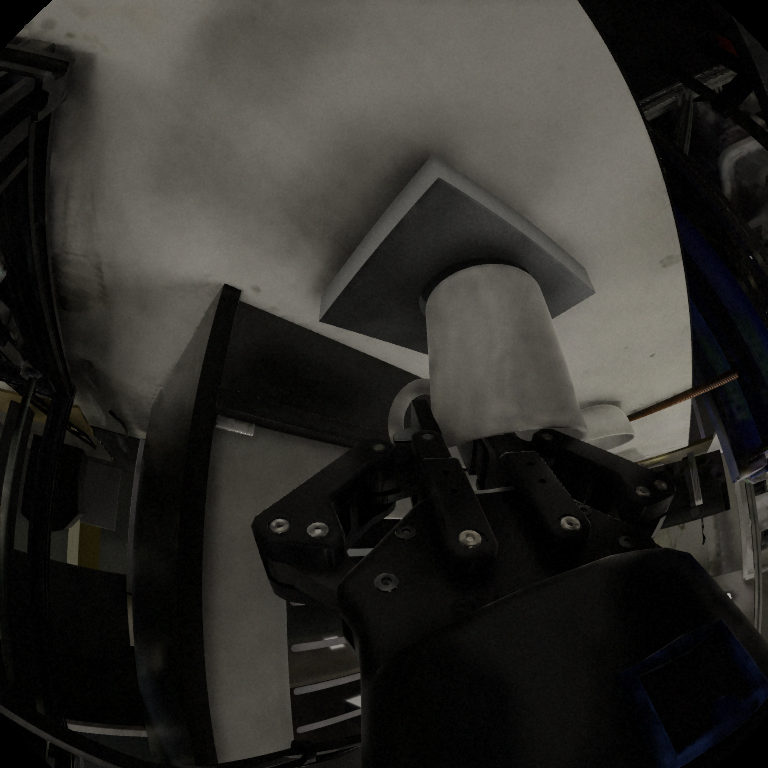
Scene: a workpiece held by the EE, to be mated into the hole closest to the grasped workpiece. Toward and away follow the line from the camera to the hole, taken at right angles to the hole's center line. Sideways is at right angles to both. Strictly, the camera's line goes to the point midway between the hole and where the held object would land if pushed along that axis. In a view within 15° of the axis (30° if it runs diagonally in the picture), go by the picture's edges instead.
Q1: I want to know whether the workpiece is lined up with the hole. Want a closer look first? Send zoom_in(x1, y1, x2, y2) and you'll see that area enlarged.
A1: zoom_in(300, 200, 610, 510)
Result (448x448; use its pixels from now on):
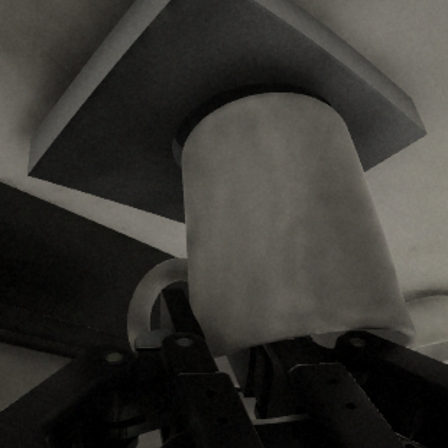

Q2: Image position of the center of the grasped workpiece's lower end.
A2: [264, 144]

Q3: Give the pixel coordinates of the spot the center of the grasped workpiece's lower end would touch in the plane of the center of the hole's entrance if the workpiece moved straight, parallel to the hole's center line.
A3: [260, 130]

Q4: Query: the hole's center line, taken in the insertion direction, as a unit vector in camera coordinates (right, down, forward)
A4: [-0.02, -0.91, 0.42]

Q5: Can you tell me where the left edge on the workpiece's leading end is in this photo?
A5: [187, 160]

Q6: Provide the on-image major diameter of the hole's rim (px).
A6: 169 px

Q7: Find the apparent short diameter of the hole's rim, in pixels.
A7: 104 px

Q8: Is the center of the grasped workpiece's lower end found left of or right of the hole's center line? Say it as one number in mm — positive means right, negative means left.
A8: 2.4

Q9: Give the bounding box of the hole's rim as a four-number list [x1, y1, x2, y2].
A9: [172, 83, 339, 190]

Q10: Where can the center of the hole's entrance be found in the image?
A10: [257, 143]

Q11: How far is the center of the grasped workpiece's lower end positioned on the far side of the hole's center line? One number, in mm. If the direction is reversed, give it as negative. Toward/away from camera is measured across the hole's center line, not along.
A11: -7.8

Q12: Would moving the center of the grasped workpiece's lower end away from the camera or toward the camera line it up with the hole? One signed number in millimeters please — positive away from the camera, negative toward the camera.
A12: 7.8
